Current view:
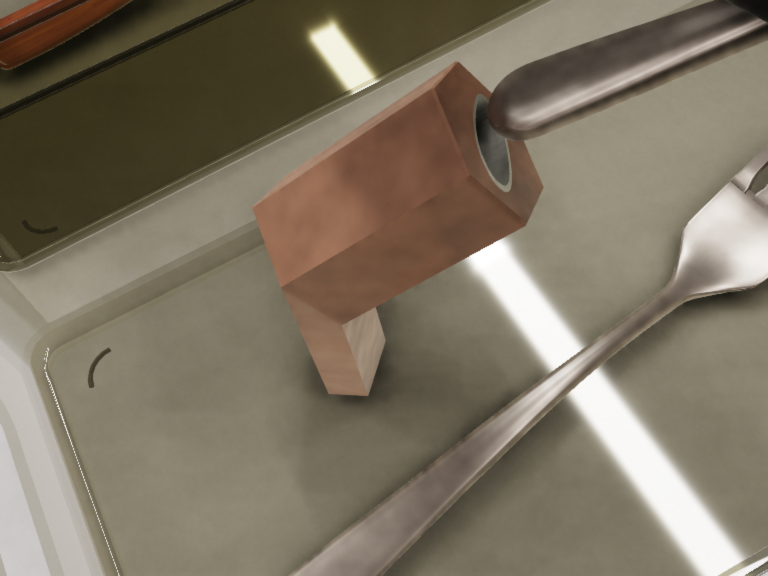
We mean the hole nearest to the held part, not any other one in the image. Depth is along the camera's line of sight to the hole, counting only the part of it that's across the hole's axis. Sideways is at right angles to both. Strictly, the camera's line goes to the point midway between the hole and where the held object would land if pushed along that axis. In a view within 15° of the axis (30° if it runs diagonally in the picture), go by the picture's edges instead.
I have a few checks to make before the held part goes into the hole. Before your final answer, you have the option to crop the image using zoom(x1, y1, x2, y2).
zoom(428, 0, 768, 340)
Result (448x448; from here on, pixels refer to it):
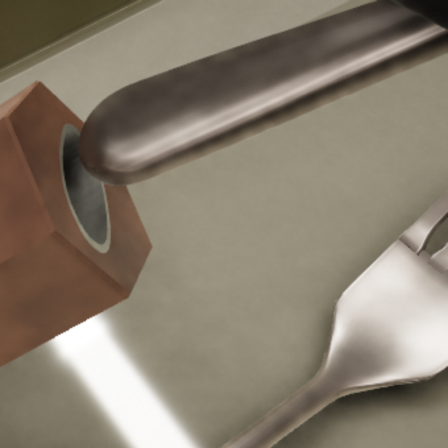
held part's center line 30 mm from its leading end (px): (280, 74)
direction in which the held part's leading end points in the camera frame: [-0.86, 0.29, 0.42]
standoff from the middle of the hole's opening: 3 mm
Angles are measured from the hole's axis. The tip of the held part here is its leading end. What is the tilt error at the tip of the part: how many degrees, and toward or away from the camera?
5° toward the camera
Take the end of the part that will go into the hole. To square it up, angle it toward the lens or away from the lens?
Away from the lens
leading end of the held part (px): (79, 154)
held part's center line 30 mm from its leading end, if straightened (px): (261, 41)
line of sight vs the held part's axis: 74 deg
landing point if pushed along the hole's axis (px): (64, 164)
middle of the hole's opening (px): (84, 185)
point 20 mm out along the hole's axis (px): (200, 114)
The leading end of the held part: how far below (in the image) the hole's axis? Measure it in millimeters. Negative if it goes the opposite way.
-4
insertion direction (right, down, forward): [-0.75, 0.41, 0.51]
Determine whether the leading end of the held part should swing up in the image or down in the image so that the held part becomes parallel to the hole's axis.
down
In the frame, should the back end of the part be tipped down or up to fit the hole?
up
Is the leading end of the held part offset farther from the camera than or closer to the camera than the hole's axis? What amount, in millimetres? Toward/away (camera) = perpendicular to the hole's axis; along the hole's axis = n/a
closer, 2 mm
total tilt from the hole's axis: 11 deg
